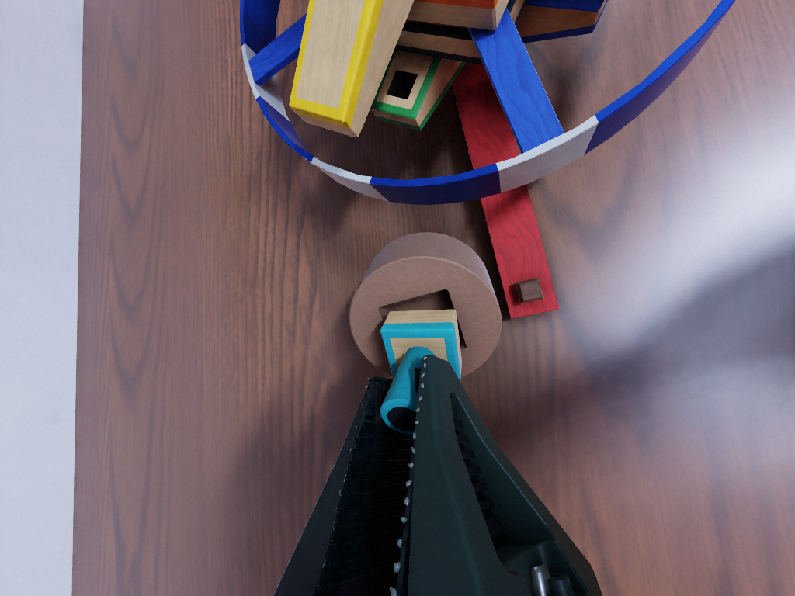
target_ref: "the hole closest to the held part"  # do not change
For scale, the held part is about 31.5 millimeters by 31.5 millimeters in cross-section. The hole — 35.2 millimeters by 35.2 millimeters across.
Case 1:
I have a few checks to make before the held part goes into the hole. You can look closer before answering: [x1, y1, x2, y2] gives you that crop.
[310, 280, 520, 490]
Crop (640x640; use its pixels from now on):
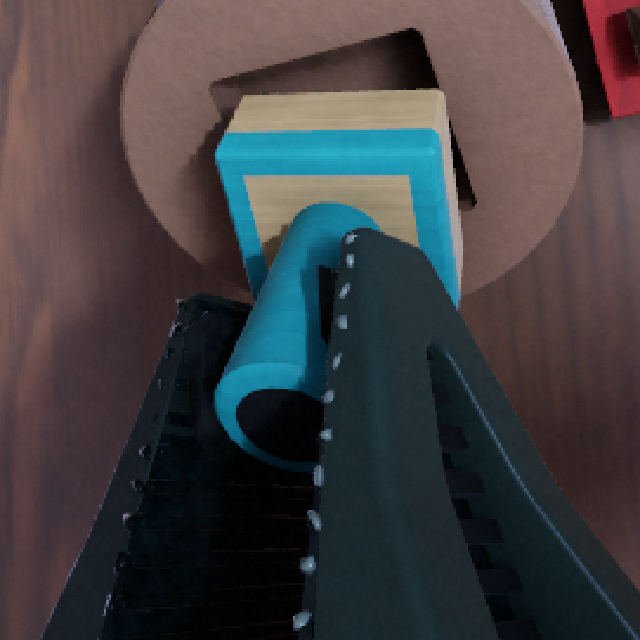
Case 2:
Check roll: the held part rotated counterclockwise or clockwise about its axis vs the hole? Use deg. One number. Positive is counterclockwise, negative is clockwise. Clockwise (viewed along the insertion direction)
-10
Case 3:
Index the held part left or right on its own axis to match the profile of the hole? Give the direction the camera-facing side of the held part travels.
left
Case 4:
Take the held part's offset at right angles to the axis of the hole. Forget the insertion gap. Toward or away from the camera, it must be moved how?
Toward the camera
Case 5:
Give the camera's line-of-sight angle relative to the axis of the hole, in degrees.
34
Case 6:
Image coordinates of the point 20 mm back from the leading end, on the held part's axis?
[331, 261]
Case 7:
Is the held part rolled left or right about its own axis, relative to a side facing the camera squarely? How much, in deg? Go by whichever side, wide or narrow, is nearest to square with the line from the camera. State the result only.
20° left
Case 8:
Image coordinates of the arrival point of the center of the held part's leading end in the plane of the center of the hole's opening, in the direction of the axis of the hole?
[355, 152]
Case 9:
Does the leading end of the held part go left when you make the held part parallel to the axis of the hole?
yes
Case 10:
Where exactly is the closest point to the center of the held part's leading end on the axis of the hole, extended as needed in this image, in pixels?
[342, 166]
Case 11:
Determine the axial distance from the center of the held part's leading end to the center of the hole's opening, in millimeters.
5.4
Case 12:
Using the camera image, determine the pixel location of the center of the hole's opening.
[344, 146]
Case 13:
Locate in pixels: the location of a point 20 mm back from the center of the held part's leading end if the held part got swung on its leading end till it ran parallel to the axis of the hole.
[348, 256]
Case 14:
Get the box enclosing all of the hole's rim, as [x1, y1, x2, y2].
[205, 25, 478, 249]
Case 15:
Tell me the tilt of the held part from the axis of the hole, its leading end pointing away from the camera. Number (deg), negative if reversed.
-4
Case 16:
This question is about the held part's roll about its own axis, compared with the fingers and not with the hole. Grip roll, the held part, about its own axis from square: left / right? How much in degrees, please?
27° right
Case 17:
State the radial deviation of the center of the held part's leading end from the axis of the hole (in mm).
2.1
